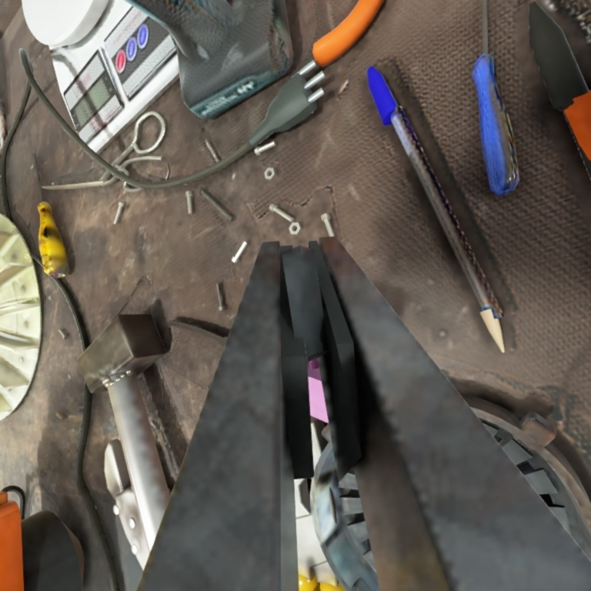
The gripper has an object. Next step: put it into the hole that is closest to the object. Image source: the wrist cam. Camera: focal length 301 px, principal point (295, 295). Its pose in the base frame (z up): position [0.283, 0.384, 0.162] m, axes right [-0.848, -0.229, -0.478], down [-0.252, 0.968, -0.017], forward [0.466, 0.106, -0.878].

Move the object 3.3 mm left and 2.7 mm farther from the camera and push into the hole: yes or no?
No. That move goes the wrong way. Swing the object's tail end 26 degrees farther from the camera, pivoting on its leading end. Shift the object 3.3 mm right and 2.7 mm farther from the camera. Then slide it straight in.
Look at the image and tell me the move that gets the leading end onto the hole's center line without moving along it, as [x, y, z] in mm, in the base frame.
[-1.3, -2.3, -3.3]
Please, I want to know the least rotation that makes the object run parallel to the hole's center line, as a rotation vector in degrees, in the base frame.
[21, 8, 12]
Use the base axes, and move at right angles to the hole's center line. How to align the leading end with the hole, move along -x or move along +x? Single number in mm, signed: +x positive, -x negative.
-1.3
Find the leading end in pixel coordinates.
(307, 367)
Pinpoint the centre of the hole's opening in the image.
(316, 362)
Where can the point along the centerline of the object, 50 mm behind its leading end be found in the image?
(301, 302)
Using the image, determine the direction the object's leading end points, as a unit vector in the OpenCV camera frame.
[0.06, 0.48, 0.88]
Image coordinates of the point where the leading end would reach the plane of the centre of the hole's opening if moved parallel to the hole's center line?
(307, 369)
